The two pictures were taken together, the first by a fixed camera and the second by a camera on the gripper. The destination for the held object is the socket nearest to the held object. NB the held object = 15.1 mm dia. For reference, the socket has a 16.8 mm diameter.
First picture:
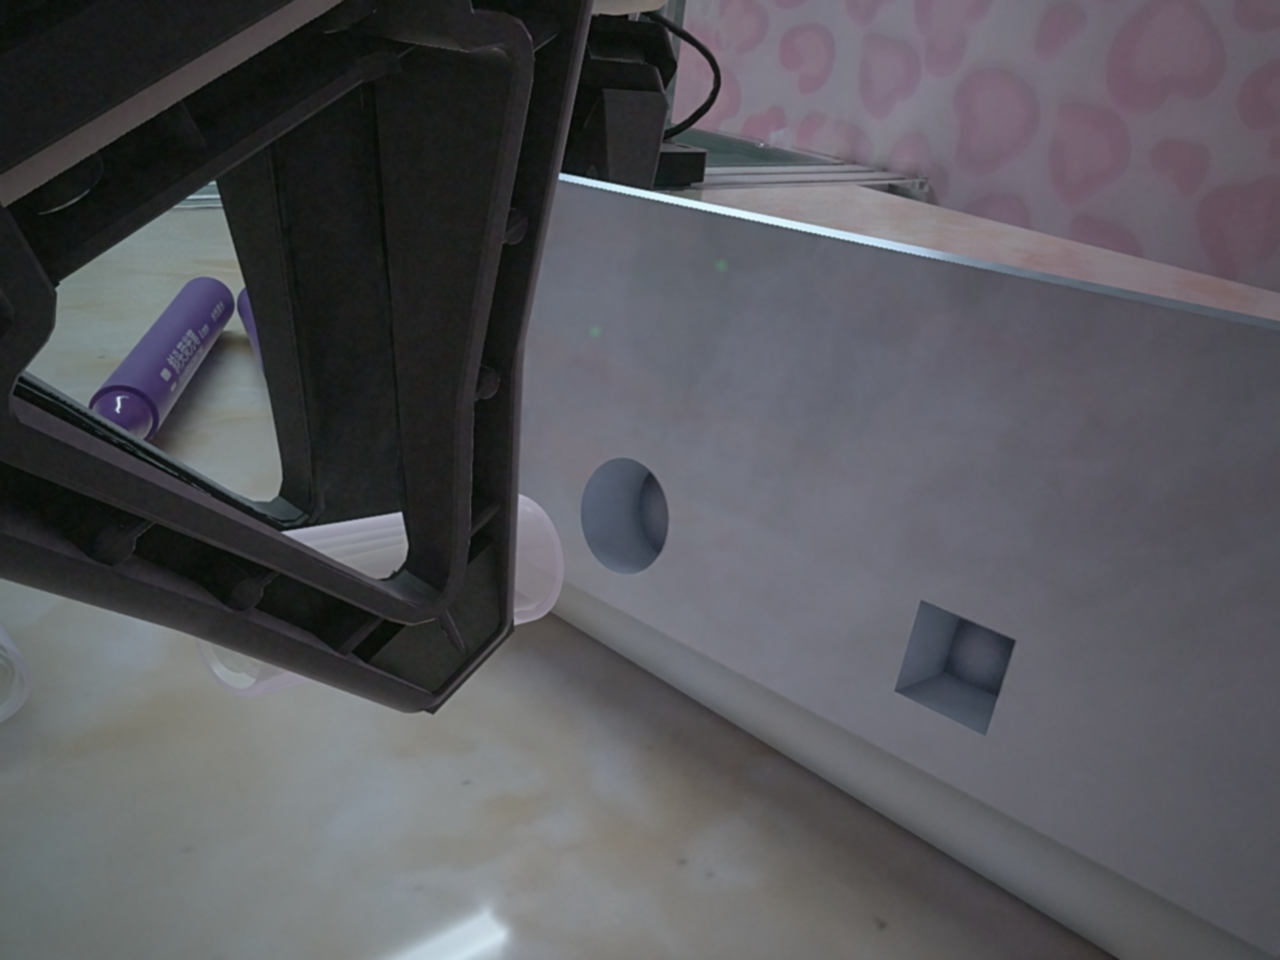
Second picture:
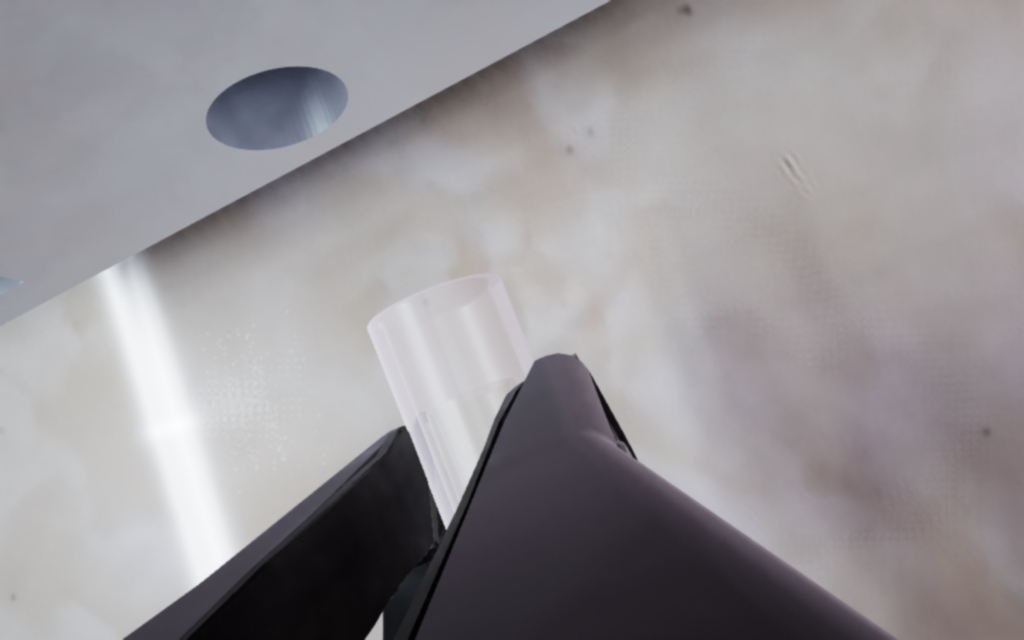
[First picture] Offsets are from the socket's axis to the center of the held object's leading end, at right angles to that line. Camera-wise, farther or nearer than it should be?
Nearer
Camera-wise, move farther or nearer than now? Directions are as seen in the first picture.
Farther
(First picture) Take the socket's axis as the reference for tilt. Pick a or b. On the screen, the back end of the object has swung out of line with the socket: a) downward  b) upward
a
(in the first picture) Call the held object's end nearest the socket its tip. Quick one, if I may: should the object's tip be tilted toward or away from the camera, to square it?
Away
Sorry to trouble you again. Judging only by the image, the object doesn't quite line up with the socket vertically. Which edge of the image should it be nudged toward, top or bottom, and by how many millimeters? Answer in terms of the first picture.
Top, 3.7 mm
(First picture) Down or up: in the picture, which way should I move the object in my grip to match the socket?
up
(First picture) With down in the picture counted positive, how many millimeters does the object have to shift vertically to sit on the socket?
-3.7 mm
